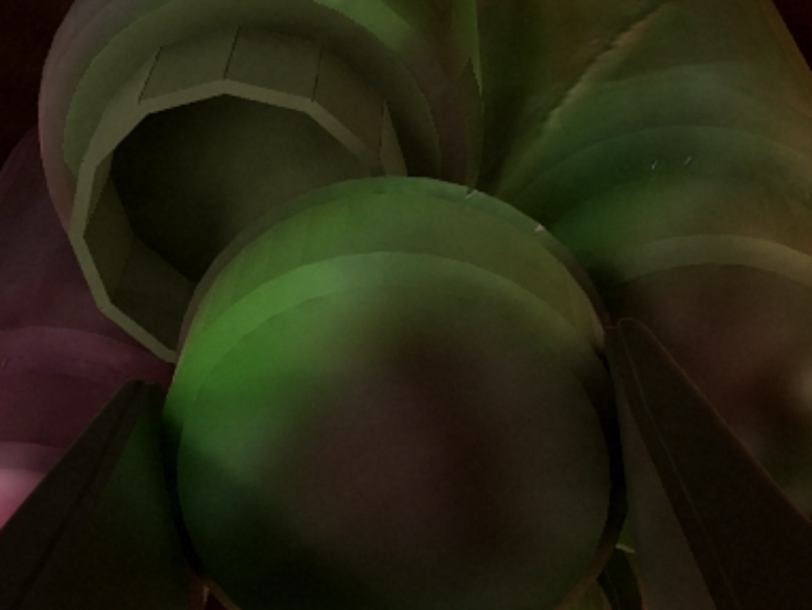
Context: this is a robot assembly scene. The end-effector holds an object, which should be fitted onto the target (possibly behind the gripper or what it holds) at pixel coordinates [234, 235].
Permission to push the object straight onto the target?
Not yet. Swing the object's back end 7° to the far side, pivoting on its leading end. Move the object 16 mm left and 5 mm to the near side. Then slide it straight on.
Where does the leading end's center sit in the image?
(395, 386)
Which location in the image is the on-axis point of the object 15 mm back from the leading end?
(392, 471)
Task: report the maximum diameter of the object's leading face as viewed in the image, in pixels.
445 px
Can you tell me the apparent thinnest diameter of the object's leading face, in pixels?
399 px
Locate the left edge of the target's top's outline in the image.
(68, 213)
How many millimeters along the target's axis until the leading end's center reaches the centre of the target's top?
14 mm
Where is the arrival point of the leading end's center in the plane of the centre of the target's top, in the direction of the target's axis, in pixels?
(398, 303)
